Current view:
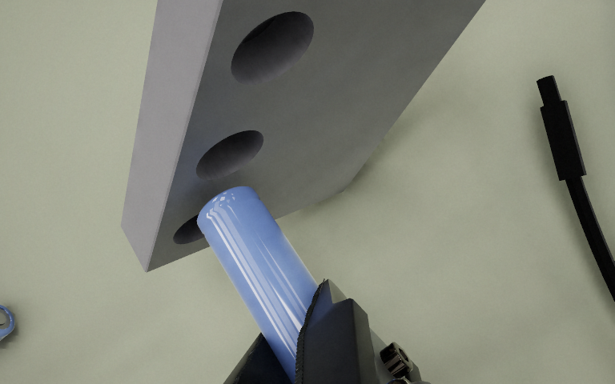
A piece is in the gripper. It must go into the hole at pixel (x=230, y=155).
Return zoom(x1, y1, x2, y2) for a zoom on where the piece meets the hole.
zoom(100, 104, 380, 384)
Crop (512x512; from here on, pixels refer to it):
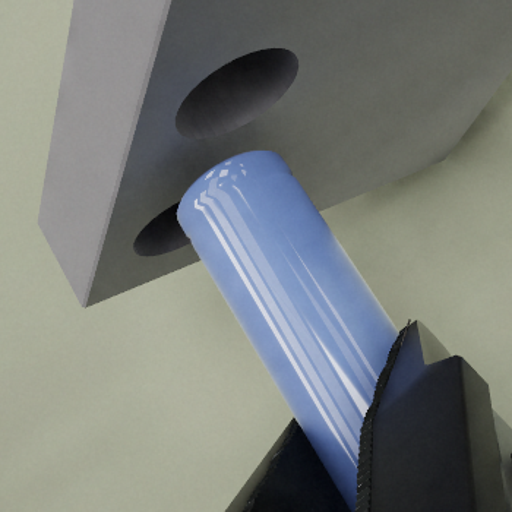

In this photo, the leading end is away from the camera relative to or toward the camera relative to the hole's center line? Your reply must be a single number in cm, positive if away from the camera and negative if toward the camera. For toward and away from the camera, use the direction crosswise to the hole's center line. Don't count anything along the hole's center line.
1.25

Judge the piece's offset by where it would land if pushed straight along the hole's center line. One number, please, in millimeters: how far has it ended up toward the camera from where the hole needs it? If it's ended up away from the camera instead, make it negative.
-12.5 mm

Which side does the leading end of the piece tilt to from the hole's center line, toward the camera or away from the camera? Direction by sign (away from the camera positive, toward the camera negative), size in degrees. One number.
4

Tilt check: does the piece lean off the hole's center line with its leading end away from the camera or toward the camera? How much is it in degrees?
4° away
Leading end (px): (228, 185)
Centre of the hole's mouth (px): (238, 95)
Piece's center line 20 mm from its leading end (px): (296, 294)
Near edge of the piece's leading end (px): (212, 163)
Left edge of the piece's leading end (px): (176, 218)
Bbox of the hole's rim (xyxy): [175, 48, 298, 138]
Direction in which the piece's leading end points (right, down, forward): [-0.54, -0.76, 0.37]
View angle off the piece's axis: 64°
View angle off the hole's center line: 64°
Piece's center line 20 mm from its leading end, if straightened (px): (297, 297)
